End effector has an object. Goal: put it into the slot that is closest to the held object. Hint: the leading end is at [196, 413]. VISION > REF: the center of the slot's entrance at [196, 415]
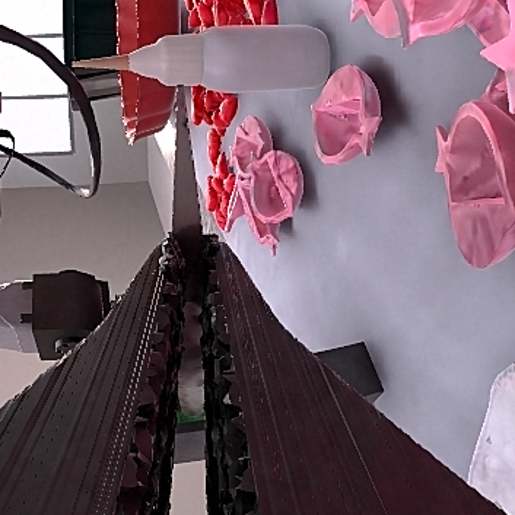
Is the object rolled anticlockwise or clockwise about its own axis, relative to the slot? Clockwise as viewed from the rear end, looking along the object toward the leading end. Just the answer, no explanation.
Clockwise
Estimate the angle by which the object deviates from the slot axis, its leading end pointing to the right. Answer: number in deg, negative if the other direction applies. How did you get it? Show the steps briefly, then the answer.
Leading end at [196, 413]
50 mm back along its center line: [192, 337]
If it were straight, that would be at [215, 343]
The difference has a component of 24.5 px to the left
At about 4.31 px/mm, that's 24.5 / 4.31 = 5.7 mm
Its rear end leans asin(5.7 / 50) = 7° that way, so its leading end points to the right
Final answer: 7
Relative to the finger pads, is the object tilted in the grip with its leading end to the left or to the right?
Right
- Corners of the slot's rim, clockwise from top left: [178, 412], [211, 408], [214, 417], [180, 422]
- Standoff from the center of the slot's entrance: 1.6 mm
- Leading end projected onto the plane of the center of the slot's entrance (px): [195, 415]
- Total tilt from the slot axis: 7 degrees
